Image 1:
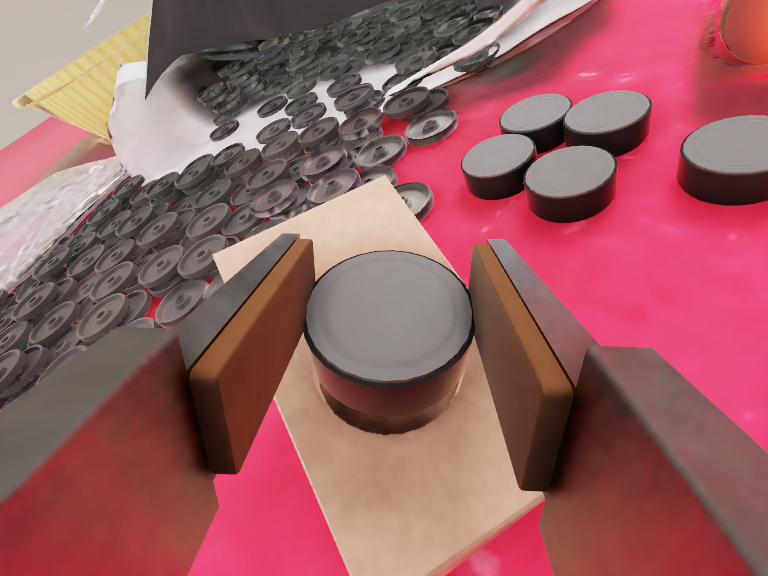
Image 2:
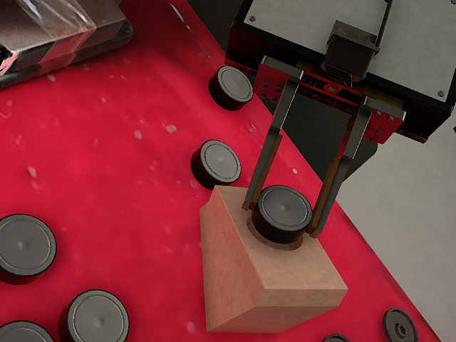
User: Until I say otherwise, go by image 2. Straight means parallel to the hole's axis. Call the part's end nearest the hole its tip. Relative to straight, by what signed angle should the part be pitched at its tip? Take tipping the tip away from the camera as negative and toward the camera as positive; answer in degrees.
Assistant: +17°
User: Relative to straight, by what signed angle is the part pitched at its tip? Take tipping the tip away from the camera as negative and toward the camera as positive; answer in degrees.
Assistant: -17°
